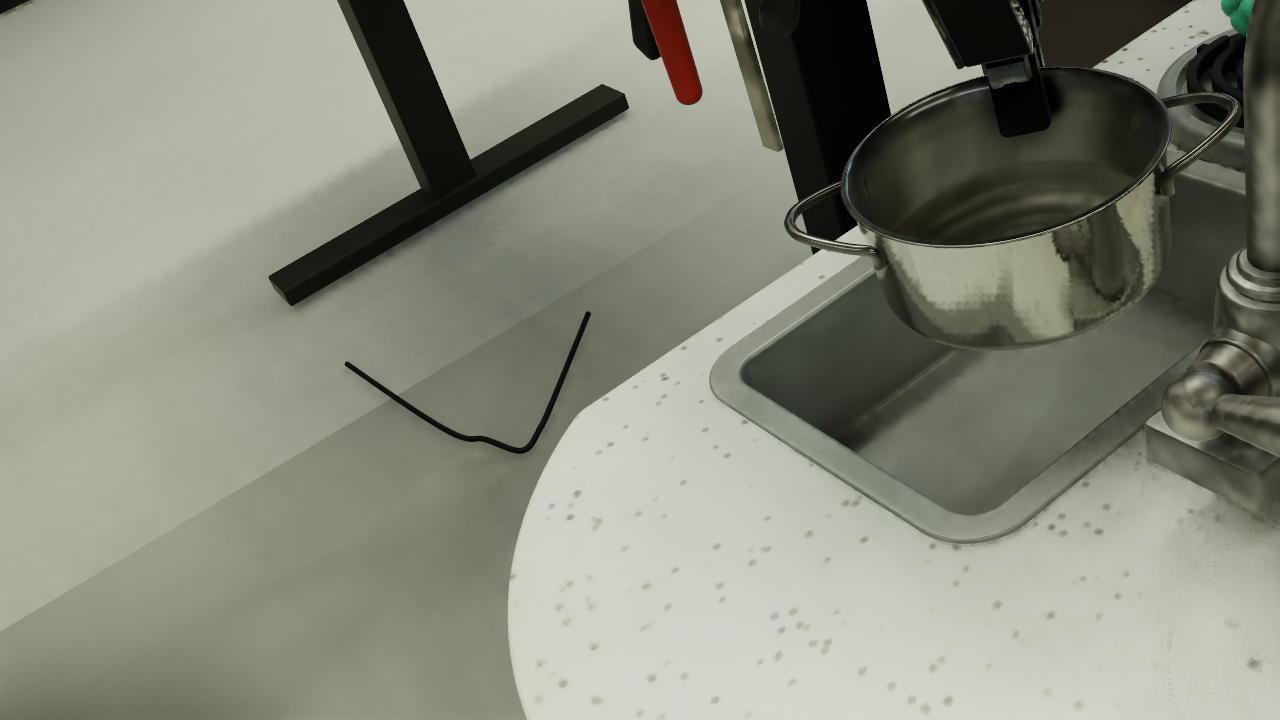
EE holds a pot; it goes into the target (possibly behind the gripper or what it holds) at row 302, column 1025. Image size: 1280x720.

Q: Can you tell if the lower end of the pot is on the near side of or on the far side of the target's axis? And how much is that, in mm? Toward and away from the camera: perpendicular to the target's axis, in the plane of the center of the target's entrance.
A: near side, 22 mm
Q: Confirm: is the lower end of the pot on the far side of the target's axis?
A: no
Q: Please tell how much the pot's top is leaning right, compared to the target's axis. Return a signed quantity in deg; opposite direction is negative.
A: -2
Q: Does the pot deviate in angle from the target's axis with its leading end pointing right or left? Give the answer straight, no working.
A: right
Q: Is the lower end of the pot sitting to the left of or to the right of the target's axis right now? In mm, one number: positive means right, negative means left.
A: 2
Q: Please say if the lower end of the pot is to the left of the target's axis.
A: no
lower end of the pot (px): x=1025, y=272
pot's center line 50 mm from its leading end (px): x=1005, y=173
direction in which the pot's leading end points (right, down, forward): [0.31, 0.76, 0.57]
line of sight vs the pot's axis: 54°
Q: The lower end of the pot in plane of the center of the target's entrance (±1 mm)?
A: no
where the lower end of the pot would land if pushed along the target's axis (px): x=1035, y=331
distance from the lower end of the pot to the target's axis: 22 mm
